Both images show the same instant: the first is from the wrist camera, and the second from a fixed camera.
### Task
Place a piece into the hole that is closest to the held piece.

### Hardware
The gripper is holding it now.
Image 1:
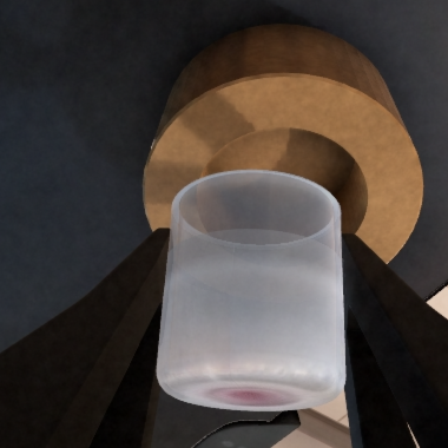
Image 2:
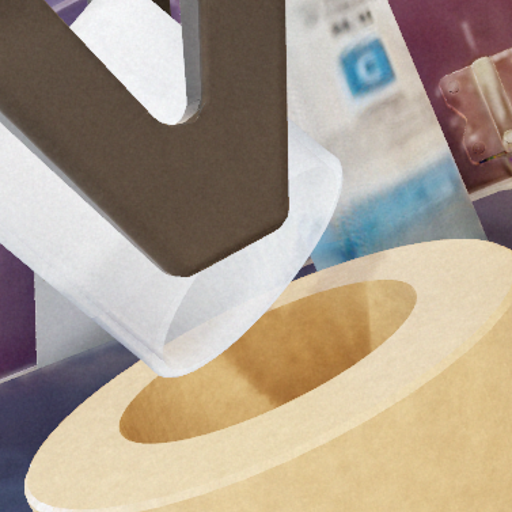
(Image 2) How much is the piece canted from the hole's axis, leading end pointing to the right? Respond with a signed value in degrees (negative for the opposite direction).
24

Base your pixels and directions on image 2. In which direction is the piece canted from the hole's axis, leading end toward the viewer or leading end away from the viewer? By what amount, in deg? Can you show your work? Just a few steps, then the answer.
If it were straight, the piece would be seen about 80° from end-on
It's seen about 73° from end-on
Its rear end leans 80 - 73 = 7° toward the viewer, so its leading end points away from the viewer
Final answer: away, 7°

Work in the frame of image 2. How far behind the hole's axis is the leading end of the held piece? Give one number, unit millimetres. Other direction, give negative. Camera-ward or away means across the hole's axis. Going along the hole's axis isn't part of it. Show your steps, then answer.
Image 2: leading end at (246,264), hole at (266,354)
Image 1: leading end at (256,212), hole at (281,202)
Let g be the gap along the axis, d the offset away from image 2's camera, and s the offset to the right in image 2
s ≈ 2.5 mm
In image 2 it looks 11.3 mm out along the axis: 0.96 g + 0.27 d = 11.3
In image 1 it looks -5.5 mm across the axis (right is positive): -0.93 d + 0.37 s = -5.5
Solving: g = 9.8 mm, d = 6.9 mm
Final answer: 6.9
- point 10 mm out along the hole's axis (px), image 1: (282,230)
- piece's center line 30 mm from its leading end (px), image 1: (251,364)
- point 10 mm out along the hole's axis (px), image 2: (231,281)
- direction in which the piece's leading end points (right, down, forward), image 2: [0.73, 0.62, 0.28]
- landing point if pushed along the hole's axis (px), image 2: (278,332)
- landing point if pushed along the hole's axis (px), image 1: (256,185)

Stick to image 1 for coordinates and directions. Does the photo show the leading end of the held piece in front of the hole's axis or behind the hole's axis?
in front

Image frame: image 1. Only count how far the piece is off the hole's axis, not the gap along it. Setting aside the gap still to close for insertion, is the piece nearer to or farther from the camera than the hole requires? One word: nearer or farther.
nearer
